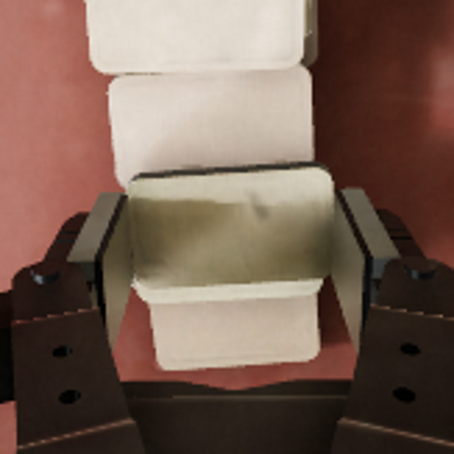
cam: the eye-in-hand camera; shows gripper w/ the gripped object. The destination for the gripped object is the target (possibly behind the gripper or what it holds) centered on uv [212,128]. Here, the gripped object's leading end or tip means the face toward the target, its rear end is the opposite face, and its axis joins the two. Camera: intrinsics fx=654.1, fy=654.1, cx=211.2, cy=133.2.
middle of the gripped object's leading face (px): (231, 222)
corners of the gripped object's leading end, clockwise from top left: (125, 173), (329, 159), (332, 268), (139, 280)
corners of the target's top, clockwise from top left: (104, 75), (311, 61), (315, 179), (119, 191)
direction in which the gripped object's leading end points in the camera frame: [0.02, -0.31, 0.95]
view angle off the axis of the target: 16°
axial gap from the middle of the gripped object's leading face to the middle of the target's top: 5.3 mm
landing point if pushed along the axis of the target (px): (230, 213)
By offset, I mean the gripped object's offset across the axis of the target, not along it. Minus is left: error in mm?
4.7 mm
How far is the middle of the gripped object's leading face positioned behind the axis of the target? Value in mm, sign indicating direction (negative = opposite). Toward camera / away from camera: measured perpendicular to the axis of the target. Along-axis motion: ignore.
+21.8
